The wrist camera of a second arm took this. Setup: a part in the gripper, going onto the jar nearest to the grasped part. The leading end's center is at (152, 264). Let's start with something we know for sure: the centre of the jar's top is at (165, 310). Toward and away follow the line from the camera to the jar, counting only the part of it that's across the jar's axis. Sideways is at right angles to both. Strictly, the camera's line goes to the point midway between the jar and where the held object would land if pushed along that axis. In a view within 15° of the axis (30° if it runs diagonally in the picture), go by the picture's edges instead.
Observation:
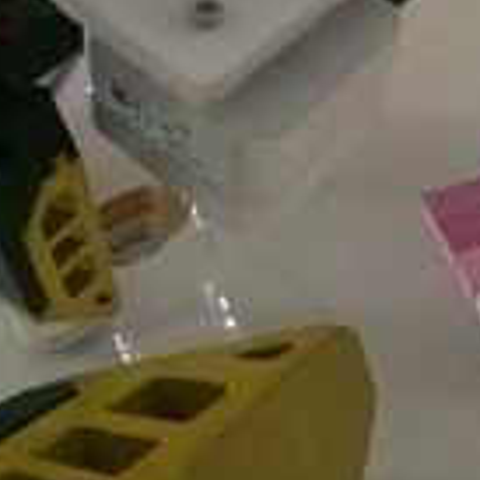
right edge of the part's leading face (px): (212, 236)
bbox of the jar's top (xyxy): [114, 275, 219, 348]
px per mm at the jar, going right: 3.3
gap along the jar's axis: 15.8 mm
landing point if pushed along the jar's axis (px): (170, 309)
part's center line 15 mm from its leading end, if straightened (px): (134, 218)

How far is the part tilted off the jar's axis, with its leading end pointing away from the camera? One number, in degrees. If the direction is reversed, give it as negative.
+5

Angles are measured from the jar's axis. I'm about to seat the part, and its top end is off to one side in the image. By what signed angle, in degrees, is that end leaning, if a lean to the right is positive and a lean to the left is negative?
-3°

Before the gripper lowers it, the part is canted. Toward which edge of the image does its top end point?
Left
